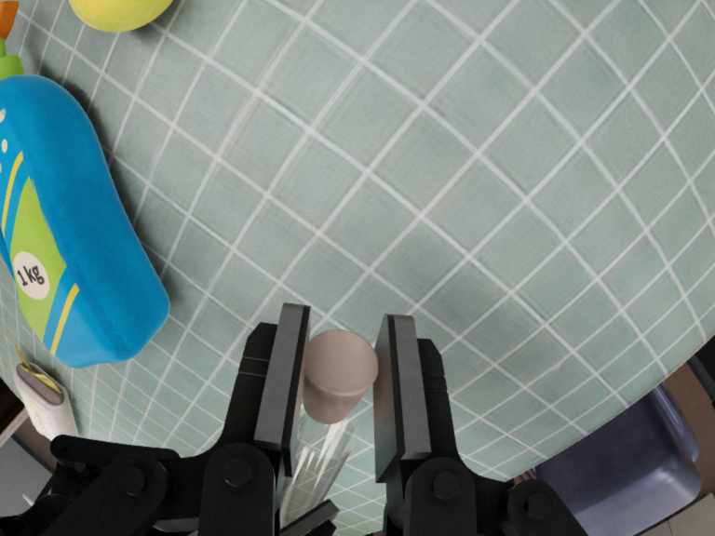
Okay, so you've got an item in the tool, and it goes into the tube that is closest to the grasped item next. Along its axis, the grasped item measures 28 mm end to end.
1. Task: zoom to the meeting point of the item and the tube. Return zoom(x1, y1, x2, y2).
zoom(240, 300, 430, 490)
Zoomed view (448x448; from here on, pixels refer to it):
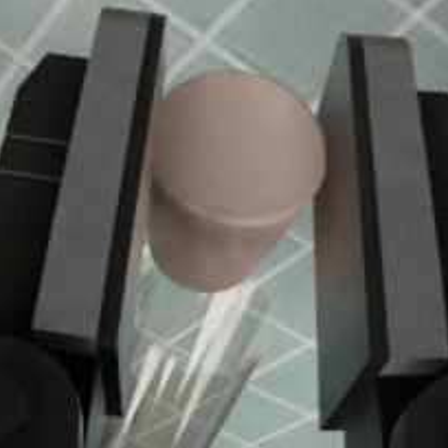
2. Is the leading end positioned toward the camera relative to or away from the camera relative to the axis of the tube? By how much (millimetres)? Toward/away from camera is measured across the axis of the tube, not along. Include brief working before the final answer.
Leading end at [205, 241], tube at [205, 309]
Gap along the axis ≈ 4.8 mm
Pushed straight in, it lands at [197, 261]
Its miss has a component of 42.1 px away from the camera
Scale that way ≈ 5.83 px/mm
Offset = 42.1 / 5.83 = 7.2 mm
So: away, 7.2 mm
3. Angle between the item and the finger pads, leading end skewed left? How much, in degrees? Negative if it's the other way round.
4
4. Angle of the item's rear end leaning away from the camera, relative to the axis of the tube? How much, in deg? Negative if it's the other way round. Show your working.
Leading end at [205, 241]
20 mm back along its center line: [228, 174]
If it were straight, that would be at [241, 142]
The difference has a component of 30.1 px toward the camera
At about 6.03 px/mm, that's 30.1 / 6.03 = 5.0 mm
Its rear end leans asin(5.0 / 20) = 14° that way, so its leading end points away from the camera
So: -14
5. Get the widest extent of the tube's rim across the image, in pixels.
128 px
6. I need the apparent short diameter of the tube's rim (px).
101 px
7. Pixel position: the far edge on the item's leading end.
[223, 194]
